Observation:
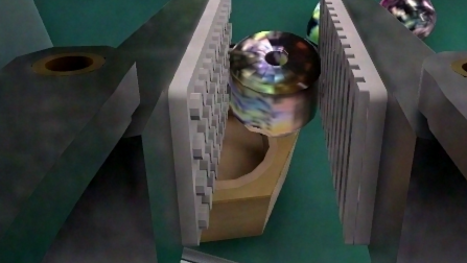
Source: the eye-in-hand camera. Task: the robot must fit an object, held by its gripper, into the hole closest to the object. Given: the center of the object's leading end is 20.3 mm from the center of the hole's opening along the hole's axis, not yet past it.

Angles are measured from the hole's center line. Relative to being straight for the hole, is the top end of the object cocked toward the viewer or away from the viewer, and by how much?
Away from the viewer, 12°
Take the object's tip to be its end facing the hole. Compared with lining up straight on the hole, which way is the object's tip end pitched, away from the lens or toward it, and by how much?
Toward the lens, 12°
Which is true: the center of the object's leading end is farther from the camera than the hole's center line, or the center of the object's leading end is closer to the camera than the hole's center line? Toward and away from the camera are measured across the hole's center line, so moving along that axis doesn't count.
closer
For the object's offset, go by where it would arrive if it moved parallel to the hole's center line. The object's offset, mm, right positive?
11.8 mm
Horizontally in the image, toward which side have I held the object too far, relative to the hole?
The right.
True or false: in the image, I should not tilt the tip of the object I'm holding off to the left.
False
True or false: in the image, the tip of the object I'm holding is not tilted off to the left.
True
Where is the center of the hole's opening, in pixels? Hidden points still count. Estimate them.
x=221, y=136
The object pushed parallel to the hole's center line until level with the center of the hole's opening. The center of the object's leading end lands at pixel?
x=265, y=156
